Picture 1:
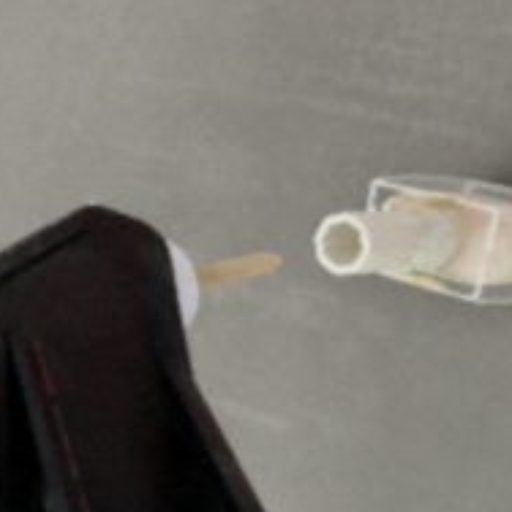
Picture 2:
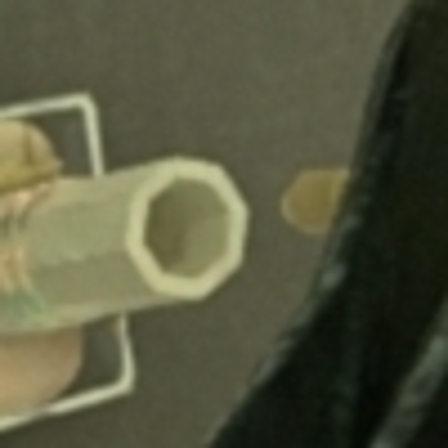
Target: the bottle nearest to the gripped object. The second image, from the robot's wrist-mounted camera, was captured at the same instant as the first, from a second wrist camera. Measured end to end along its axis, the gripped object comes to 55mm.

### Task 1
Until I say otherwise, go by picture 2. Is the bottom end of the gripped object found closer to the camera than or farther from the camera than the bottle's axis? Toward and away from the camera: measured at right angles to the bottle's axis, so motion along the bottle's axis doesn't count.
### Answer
Closer
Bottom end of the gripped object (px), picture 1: [275, 259]
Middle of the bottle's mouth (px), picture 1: [342, 244]
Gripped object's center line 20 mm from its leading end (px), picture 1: [193, 279]
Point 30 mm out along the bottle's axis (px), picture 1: [232, 251]
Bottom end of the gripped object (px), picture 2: [293, 206]
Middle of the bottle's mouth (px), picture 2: [187, 228]
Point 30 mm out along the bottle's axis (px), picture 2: [404, 183]
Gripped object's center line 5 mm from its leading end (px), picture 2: [324, 199]
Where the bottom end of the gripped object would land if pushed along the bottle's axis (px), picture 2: [165, 233]
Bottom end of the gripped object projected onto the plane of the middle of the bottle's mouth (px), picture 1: [339, 255]
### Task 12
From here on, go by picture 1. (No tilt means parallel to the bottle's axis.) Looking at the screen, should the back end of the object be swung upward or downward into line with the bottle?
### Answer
upward
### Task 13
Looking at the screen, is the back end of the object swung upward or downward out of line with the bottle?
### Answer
downward
